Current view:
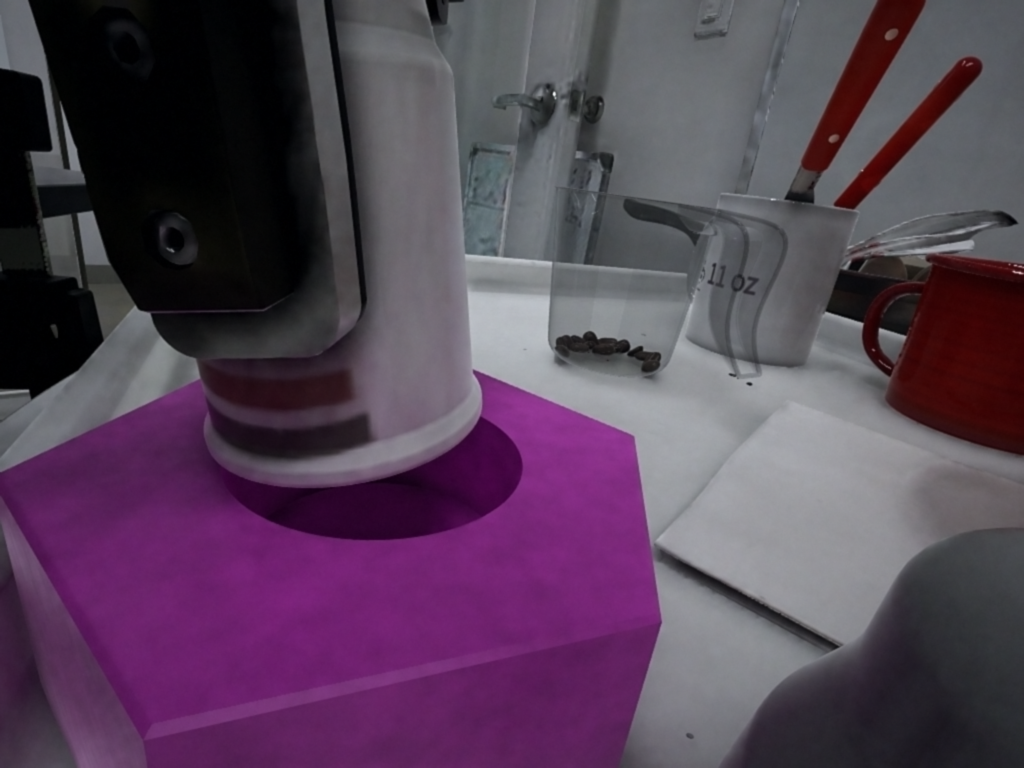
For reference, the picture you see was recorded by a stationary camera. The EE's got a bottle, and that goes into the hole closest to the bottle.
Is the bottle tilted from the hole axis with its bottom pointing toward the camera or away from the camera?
Away
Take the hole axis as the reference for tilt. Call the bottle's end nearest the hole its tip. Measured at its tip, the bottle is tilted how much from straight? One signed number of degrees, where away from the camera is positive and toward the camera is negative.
+2°
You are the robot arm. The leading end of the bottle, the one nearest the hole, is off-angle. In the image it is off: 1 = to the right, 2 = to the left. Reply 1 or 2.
1
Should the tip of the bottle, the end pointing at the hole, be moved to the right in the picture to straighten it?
No
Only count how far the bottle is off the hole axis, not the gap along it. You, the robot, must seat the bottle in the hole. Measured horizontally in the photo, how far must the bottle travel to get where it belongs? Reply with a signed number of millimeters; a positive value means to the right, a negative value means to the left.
+5.0 mm
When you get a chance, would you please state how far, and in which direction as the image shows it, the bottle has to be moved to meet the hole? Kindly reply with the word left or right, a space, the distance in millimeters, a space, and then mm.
right 5.0 mm
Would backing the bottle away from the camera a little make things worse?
Yes
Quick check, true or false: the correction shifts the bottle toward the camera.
True
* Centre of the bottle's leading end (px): [353, 413]
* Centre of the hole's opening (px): [382, 449]
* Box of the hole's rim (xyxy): [220, 393, 522, 540]
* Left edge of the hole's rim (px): [225, 448]
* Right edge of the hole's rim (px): [518, 450]
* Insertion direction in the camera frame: [-0.13, 0.93, 0.35]
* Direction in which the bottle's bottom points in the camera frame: [0.01, 0.91, 0.42]
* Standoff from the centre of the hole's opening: 5.3 mm
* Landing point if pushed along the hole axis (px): [352, 441]
